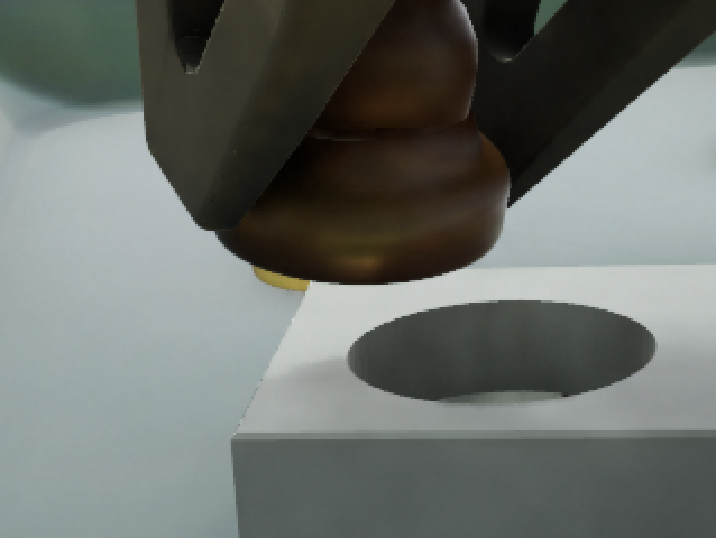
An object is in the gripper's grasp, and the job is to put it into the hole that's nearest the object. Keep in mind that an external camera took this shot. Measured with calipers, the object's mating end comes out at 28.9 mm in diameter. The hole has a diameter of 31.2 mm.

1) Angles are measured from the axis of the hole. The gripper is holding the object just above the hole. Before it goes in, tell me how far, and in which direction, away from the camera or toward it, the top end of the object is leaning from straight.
7 degrees, toward the camera
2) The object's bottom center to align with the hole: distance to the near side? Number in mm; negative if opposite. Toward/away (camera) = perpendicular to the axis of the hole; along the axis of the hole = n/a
-8
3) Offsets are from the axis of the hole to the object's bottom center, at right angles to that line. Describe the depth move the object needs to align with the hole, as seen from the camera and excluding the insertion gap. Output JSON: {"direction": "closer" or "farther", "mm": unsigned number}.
{"direction": "farther", "mm": 8}
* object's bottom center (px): [356, 227]
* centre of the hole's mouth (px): [500, 349]
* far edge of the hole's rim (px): [493, 300]
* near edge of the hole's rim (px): [507, 404]
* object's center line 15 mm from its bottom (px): [359, 80]
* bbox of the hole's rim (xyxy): [347, 300, 656, 404]
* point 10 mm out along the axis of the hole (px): [495, 255]
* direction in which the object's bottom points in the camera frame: [0.00, 0.90, 0.44]
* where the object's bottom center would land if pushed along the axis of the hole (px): [367, 385]
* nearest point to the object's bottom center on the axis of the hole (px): [493, 195]
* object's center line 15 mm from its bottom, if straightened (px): [346, 75]
